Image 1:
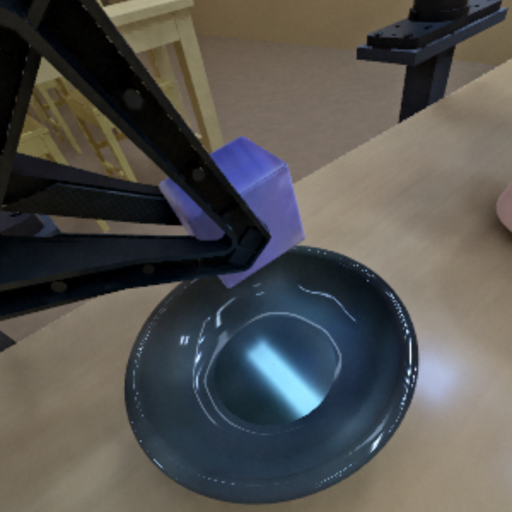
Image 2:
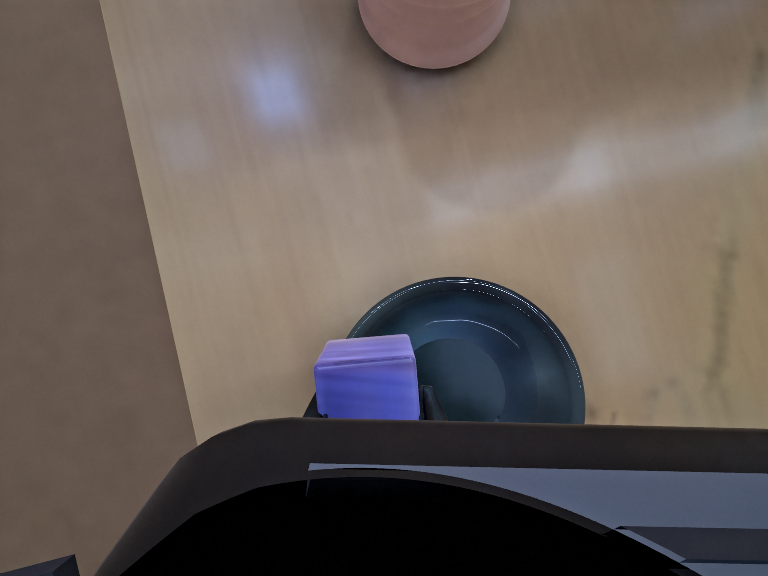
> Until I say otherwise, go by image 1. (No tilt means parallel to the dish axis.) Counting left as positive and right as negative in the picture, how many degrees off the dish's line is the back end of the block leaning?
7.4°
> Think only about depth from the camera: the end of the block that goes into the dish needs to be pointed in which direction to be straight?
Toward the camera
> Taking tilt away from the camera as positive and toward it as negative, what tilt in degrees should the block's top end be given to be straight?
+3.1°
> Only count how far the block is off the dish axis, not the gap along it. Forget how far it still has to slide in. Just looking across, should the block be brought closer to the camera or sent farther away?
closer
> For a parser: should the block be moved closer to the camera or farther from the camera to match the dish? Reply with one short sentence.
It should be moved closer to the camera.
